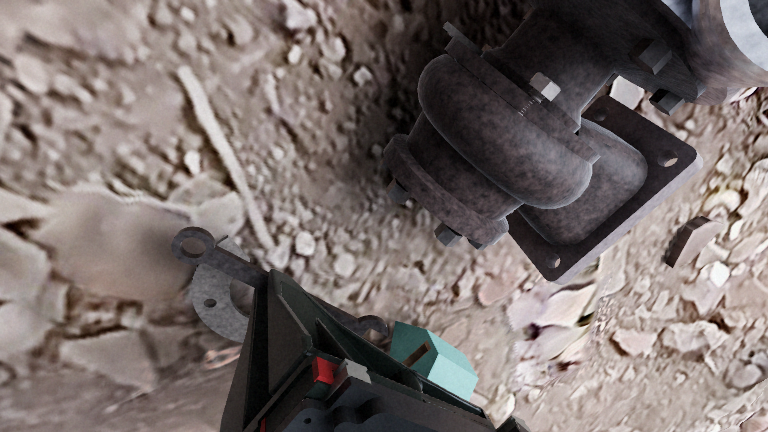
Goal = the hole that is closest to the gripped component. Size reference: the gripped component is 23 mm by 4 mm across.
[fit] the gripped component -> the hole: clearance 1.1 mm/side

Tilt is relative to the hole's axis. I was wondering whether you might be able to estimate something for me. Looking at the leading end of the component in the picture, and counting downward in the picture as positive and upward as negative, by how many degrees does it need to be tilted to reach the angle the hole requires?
+3°
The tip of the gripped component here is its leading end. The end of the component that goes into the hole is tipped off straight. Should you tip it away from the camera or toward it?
away
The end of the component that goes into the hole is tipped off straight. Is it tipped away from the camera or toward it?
toward
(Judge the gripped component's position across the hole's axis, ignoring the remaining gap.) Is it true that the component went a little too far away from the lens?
No
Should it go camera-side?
No.
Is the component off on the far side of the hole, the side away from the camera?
No
